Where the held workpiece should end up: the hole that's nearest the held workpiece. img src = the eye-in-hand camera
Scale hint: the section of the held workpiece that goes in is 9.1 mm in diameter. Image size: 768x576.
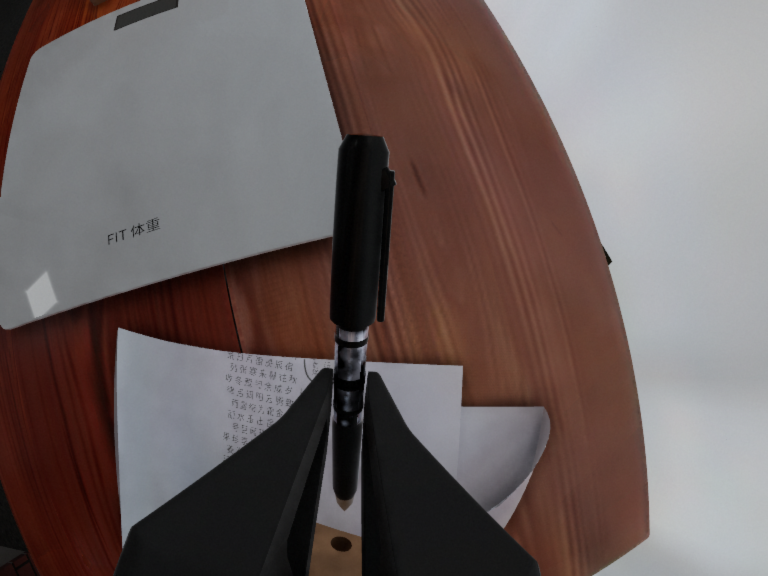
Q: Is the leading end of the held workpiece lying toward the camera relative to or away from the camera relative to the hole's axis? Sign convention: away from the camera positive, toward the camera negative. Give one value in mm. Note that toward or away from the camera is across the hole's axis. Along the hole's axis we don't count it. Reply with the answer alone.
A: -1
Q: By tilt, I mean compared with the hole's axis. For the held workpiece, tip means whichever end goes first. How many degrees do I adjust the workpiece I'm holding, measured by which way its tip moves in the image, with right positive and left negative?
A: -6.6°
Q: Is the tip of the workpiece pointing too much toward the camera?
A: No
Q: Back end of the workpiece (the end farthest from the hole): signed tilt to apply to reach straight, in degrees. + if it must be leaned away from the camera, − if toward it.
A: 16.9°
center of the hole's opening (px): (341, 543)
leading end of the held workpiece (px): (344, 511)
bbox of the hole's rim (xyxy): [330, 536, 351, 551]
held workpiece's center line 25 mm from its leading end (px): (345, 478)
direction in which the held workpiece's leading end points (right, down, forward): [-0.09, 0.91, 0.41]
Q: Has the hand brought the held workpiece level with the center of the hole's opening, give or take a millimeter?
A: no
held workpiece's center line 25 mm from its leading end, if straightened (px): (356, 467)
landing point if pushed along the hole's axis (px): (335, 543)
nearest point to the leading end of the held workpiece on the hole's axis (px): (350, 511)
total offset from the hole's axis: 3 mm
